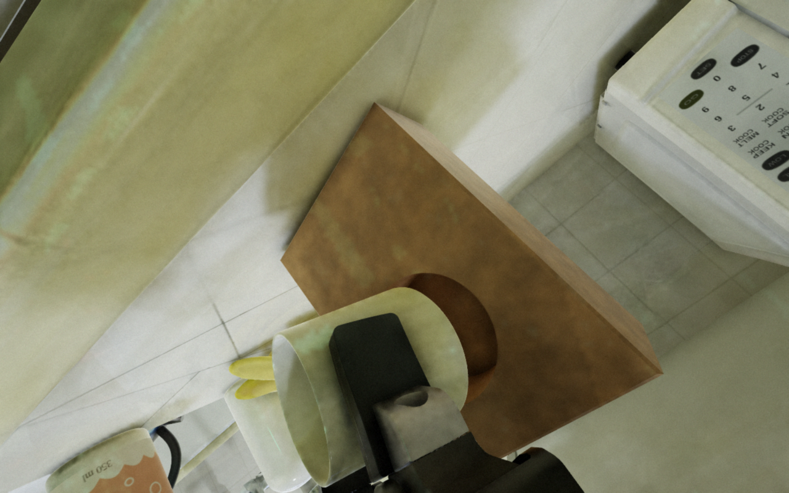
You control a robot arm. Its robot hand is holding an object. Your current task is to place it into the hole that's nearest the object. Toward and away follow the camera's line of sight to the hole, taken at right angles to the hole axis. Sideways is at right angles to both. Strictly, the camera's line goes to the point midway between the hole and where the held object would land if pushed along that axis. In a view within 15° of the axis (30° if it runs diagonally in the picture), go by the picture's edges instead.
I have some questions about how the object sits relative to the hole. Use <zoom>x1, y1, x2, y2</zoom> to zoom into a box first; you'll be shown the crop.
<zoom>260, 150, 570, 460</zoom>
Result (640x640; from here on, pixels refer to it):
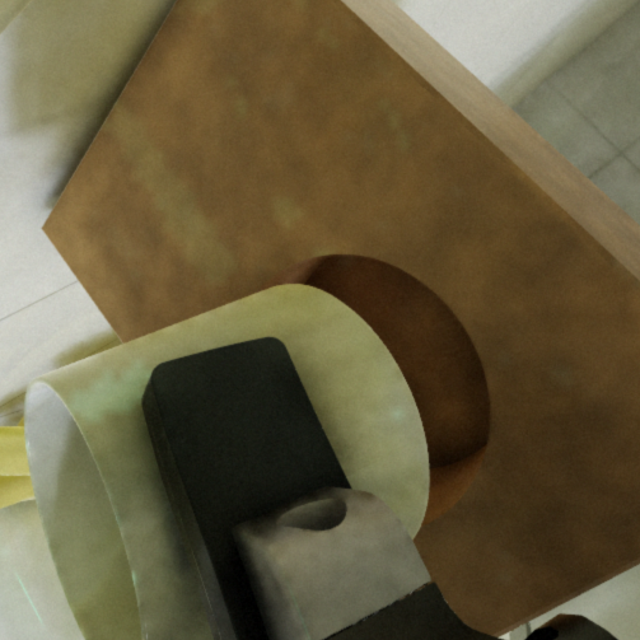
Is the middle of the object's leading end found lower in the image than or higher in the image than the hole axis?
Lower
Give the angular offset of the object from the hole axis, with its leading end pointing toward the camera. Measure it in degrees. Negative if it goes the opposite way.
+19
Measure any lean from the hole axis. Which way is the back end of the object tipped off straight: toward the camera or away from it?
The back end is tipped away from the camera.
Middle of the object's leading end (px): (321, 416)
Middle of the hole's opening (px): (340, 396)
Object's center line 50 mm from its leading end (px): (88, 537)
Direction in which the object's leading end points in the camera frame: [0.79, -0.19, 0.58]
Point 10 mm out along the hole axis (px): (319, 414)
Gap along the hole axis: 11 mm
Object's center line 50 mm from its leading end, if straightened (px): (152, 558)
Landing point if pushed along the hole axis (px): (344, 396)
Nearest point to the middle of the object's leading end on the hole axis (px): (316, 416)
